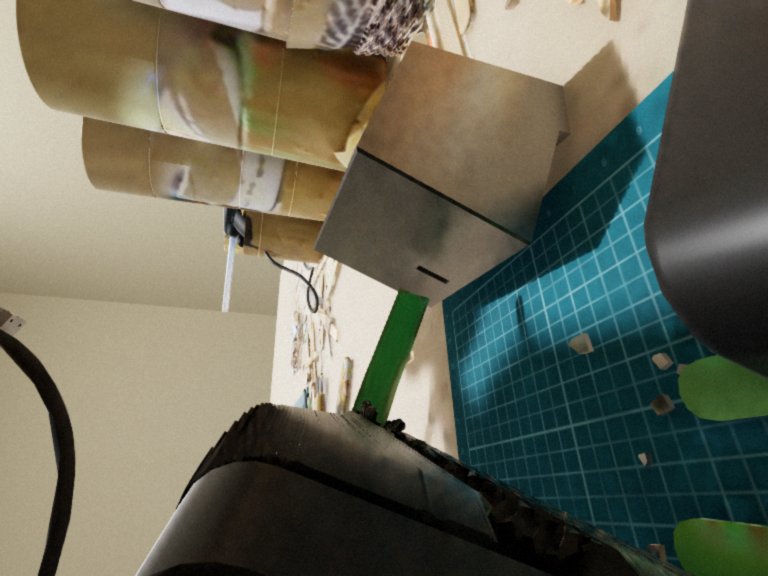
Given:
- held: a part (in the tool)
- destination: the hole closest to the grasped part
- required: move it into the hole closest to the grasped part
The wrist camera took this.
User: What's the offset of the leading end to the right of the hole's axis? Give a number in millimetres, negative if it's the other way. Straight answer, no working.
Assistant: -3.2
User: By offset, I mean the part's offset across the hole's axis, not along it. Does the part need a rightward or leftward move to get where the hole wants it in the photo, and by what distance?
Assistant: Rightward, 3.2 mm
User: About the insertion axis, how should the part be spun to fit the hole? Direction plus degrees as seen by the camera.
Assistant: CW 11°
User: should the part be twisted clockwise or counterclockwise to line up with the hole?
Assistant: clockwise
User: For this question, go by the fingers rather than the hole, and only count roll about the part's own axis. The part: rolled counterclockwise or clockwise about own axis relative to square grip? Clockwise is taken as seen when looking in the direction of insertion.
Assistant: Counterclockwise
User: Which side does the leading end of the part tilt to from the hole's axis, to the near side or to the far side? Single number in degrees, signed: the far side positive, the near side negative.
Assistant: -1
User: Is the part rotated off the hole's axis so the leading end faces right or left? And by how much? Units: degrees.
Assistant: 0 degrees
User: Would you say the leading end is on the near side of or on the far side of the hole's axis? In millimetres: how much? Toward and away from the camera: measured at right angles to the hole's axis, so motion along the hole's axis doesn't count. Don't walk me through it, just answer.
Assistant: Far side, 2.1 mm
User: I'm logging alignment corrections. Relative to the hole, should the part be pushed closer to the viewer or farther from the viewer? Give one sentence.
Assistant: It should be pushed closer to the viewer.
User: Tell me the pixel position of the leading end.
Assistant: [414, 293]
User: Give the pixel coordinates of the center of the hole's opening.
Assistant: [432, 274]
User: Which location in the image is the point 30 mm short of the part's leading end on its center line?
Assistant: [378, 389]
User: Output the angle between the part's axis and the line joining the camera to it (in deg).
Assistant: 66 degrees
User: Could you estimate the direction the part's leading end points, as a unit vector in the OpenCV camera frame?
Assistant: [0.35, -0.85, 0.40]
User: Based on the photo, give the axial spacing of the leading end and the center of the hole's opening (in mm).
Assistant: 6.8 mm
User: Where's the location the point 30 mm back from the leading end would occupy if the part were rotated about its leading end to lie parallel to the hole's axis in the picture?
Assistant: [379, 389]
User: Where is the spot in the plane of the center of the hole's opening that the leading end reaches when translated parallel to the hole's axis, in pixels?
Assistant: [421, 274]
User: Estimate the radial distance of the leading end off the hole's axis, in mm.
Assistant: 3.8 mm
